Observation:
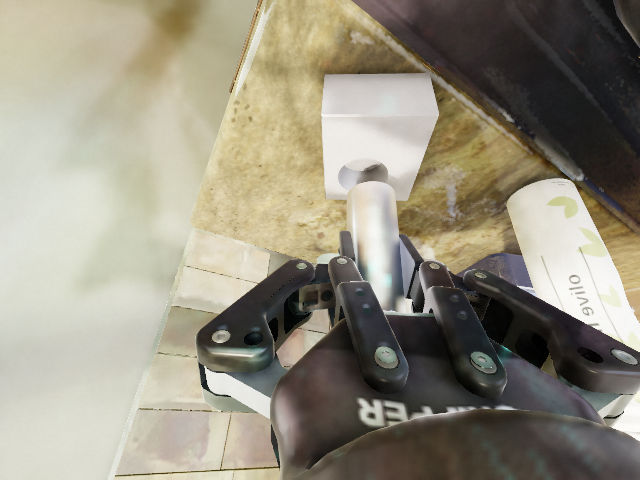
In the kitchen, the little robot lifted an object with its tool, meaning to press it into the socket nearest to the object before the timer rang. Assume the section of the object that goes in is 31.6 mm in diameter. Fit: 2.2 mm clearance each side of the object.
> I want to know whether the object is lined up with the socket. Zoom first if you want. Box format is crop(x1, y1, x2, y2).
crop(210, 100, 440, 330)
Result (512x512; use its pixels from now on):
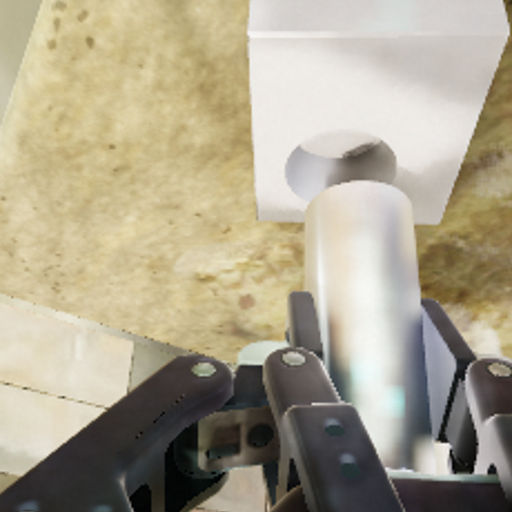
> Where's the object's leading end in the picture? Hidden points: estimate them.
[357, 212]
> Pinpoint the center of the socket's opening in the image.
[340, 171]
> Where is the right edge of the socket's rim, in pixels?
[397, 167]
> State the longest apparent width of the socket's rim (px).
113 px
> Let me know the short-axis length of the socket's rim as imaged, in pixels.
77 px
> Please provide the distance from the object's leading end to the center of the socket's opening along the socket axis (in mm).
21 mm
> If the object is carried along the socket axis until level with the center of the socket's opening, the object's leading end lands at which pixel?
[355, 159]
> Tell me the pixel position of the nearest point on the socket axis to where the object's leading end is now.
[341, 224]
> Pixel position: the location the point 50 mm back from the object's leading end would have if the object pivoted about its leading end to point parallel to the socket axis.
[364, 367]
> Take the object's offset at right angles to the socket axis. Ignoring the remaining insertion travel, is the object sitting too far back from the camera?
No.
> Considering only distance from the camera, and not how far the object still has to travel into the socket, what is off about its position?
It is too close to the camera
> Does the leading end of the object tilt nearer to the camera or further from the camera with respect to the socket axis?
nearer
